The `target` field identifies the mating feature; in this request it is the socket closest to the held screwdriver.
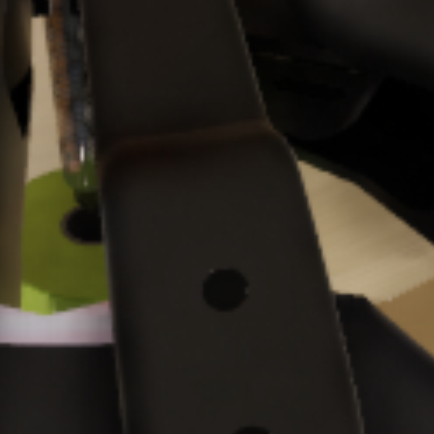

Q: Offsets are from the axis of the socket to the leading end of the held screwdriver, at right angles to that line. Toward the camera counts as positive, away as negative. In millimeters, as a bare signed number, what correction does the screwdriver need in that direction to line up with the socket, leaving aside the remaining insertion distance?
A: 2.2
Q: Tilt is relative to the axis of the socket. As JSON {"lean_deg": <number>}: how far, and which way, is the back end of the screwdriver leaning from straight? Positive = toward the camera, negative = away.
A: {"lean_deg": 9}
